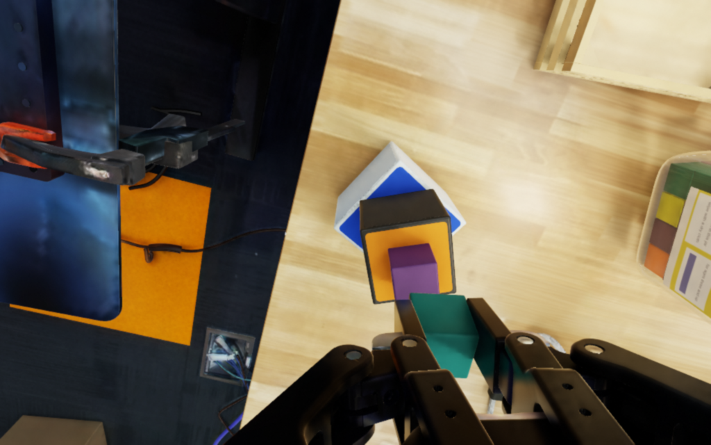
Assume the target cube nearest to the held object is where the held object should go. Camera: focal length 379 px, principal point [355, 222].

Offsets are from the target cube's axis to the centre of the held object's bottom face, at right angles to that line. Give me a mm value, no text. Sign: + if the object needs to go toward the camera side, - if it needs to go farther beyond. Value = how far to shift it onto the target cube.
-4.9
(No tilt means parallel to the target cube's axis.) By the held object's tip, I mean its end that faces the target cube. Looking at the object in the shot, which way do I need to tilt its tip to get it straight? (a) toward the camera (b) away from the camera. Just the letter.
b
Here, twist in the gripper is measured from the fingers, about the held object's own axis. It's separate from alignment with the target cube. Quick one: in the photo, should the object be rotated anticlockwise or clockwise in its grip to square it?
It should be rotated anticlockwise in its grip.
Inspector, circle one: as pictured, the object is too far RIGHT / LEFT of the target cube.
Right
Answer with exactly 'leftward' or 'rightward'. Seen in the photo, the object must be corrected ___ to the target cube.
leftward
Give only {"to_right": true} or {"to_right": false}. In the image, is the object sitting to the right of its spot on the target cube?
{"to_right": true}
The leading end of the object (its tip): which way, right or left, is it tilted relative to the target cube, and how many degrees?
Right, 2°
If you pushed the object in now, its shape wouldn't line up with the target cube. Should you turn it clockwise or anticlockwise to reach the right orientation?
Turn it anticlockwise.
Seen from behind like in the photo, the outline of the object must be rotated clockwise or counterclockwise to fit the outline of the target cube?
counterclockwise
